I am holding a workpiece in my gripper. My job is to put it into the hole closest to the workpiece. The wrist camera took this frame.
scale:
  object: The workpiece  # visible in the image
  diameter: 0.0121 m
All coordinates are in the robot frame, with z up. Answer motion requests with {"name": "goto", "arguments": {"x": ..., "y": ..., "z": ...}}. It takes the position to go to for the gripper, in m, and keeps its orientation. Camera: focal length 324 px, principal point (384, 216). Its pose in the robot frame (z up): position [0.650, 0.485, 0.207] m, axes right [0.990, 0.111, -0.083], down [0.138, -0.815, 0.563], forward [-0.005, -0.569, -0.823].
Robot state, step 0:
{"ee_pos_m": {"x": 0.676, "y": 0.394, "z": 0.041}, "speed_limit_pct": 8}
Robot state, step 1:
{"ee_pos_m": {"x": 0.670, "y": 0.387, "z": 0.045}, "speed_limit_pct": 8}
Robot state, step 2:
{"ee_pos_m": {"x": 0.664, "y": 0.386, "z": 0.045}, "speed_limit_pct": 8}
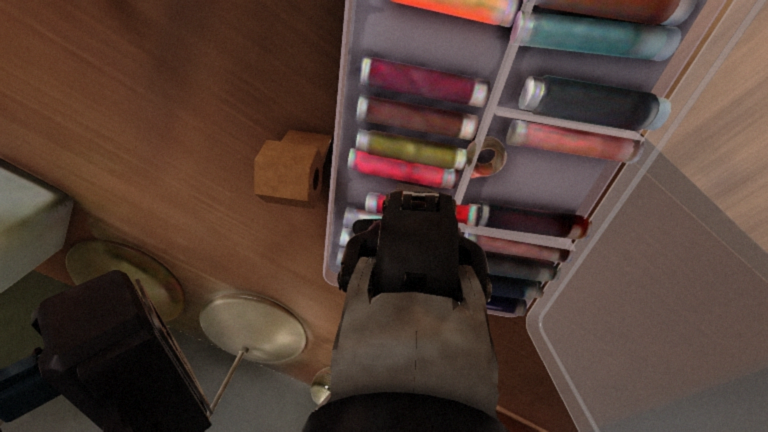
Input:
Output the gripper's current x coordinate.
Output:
0.664 m

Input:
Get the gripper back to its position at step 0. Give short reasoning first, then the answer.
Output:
Now at {"x": 0.664, "y": 0.386, "z": 0.045}
Move by {"x": 0.012, "y": 0.008, "z": -0.004}
x: 0.664 + 0.012 = 0.676
y: 0.386 + 0.008 = 0.394
z: 0.045 - 0.004 = 0.041
=> {"name": "goto", "arguments": {"x": 0.676, "y": 0.394, "z": 0.041}}
